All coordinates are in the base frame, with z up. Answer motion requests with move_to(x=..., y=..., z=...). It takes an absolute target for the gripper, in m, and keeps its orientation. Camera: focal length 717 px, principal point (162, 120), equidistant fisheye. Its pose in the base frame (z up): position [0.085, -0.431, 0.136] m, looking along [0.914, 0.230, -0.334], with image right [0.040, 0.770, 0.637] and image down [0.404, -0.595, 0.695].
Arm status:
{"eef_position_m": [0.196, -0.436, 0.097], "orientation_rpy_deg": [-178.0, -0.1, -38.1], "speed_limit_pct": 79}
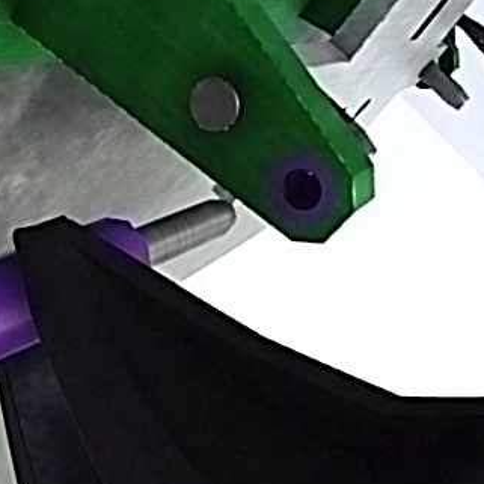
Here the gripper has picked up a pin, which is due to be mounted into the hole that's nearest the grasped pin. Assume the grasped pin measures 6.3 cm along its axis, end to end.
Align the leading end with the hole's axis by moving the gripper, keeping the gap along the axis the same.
move_to(x=0.195, y=-0.436, z=0.100)
